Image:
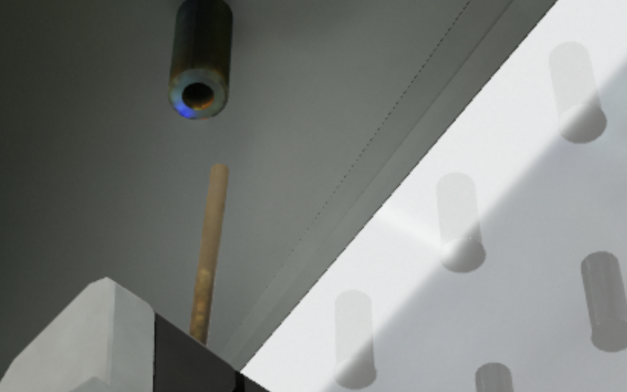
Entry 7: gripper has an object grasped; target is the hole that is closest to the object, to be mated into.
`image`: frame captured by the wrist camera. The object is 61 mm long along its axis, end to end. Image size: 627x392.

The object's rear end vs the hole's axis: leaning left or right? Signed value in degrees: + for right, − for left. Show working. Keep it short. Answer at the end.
Leading end at [220, 169]
20 mm back along its center line: [204, 292]
If it were straight, that would be at [212, 287]
The difference has a component of 8.1 px left
At about 10.06 px/mm, that's 8.1 / 10.06 = 0.8 mm
Its rear end leans asin(0.8 / 20) = 2° that way, so its leading end points right
So: -2
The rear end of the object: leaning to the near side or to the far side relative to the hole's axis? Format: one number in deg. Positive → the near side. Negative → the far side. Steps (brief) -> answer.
If it were straight, the object would be seen about 36° from end-on
It's seen about 38° from end-on
Its rear end leans 38 - 36 = 2° to the far side, so its leading end points to the near side
So: -2
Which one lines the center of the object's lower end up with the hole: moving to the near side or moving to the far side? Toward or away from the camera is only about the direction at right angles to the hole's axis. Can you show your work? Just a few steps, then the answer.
Leading end at [220, 169], hole at [197, 96]
Gap along the axis ≈ 10.3 mm
Pushed straight in, it lands at [223, 115]
Its miss has a component of 17.0 px to the far side
Scale that way ≈ 7.42 px/mm
Offset = 17.0 / 7.42 = 2.3 mm
So: Near side
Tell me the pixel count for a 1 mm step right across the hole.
9.0
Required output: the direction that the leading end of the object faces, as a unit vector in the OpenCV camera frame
[0.09, -0.62, 0.78]
